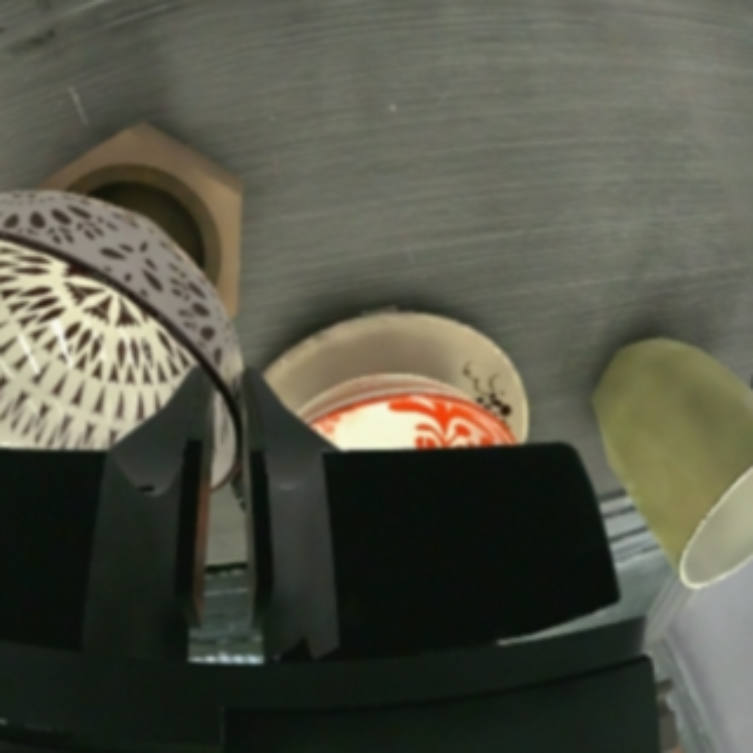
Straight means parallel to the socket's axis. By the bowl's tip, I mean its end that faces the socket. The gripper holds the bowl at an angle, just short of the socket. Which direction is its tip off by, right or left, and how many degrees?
Right, 13 degrees

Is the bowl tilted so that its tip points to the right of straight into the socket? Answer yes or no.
yes

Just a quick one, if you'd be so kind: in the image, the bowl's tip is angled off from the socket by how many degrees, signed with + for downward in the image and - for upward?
-19°

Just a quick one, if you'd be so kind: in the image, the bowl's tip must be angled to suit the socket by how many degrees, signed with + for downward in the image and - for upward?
+19°
